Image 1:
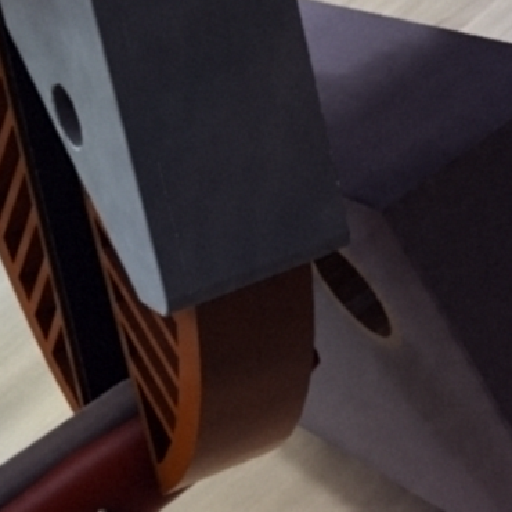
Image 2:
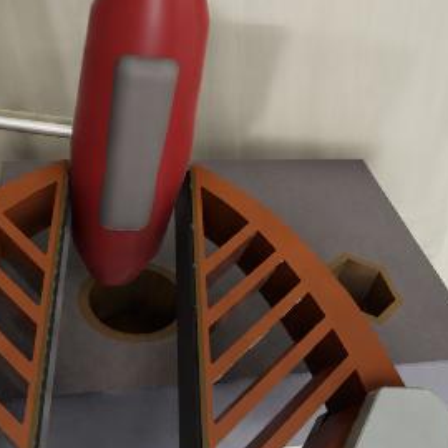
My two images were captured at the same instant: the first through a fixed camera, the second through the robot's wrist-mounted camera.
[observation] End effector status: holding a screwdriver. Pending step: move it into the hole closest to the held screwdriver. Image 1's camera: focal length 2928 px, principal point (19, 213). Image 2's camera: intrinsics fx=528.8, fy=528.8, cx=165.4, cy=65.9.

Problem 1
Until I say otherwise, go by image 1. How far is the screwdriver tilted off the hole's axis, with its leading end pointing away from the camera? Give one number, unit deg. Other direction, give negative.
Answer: -0.8

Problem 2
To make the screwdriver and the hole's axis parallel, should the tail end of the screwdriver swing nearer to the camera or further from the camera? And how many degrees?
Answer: nearer, 0.8 degrees

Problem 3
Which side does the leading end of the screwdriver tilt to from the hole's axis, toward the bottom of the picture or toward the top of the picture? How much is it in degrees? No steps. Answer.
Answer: down, 0.9 degrees

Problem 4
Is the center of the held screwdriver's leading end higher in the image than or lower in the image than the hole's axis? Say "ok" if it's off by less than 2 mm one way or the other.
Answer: lower

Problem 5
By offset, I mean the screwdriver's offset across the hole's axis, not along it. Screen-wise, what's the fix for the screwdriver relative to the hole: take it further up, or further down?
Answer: Take it further up on the screen.

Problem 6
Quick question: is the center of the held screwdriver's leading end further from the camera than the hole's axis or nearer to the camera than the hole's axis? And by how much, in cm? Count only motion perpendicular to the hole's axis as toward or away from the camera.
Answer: nearer, 0.66 cm

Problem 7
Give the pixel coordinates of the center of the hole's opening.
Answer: (348, 286)

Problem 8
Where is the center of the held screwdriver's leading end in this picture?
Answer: (305, 335)

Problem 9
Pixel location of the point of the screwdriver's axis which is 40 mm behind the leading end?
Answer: (98, 477)

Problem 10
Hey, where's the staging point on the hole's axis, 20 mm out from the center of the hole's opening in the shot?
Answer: (249, 356)

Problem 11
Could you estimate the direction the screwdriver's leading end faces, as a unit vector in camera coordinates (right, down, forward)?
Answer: [0.82, -0.55, 0.14]

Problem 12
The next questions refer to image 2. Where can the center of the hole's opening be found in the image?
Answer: (135, 299)

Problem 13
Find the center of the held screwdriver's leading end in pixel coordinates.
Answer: (112, 272)

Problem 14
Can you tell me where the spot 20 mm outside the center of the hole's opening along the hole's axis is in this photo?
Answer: (144, 248)

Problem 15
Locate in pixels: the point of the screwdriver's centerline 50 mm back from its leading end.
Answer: (136, 112)

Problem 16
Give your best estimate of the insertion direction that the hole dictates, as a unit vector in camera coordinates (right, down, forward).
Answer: [-0.13, 0.84, 0.53]

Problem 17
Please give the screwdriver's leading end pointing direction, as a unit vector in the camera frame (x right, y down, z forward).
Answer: [-0.15, 0.83, 0.53]

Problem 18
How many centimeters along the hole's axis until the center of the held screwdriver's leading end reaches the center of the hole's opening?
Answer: 1.19 cm

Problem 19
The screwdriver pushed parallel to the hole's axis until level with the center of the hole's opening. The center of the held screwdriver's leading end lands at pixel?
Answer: (108, 301)

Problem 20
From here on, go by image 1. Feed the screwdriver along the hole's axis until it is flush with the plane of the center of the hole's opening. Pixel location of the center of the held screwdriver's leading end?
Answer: (365, 293)
